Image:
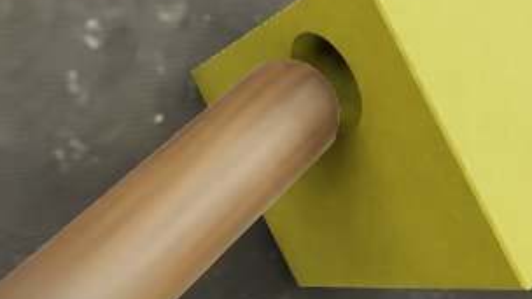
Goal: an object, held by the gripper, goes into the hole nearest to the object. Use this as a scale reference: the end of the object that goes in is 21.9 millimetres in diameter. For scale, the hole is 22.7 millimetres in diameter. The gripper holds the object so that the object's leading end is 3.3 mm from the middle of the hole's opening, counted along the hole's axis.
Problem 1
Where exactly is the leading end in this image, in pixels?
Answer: (306, 94)
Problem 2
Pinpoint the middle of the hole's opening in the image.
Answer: (324, 82)
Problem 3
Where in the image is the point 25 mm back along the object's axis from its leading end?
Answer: (230, 163)
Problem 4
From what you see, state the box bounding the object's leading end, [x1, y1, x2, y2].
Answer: [270, 55, 343, 131]
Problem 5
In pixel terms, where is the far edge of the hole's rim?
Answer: (301, 95)
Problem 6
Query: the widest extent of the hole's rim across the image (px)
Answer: 110
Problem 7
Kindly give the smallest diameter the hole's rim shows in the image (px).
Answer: 56
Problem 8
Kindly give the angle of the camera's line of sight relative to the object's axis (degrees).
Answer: 50.7
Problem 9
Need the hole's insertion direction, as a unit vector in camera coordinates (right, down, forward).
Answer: [0.78, -0.38, 0.50]
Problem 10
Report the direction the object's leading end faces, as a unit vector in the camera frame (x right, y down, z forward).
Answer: [0.58, -0.48, 0.66]
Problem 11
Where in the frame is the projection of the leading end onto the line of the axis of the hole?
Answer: (312, 89)
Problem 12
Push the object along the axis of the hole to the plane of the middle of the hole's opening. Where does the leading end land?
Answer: (318, 87)
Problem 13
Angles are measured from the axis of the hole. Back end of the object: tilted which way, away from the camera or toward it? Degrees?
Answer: Toward the camera, 11.3°
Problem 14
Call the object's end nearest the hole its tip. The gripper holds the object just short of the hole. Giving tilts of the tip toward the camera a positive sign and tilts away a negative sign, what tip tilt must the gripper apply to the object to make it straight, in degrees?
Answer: +11.3°
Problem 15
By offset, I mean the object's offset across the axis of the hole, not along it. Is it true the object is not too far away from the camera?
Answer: No
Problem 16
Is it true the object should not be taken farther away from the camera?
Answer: Yes
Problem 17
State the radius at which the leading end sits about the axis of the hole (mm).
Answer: 3
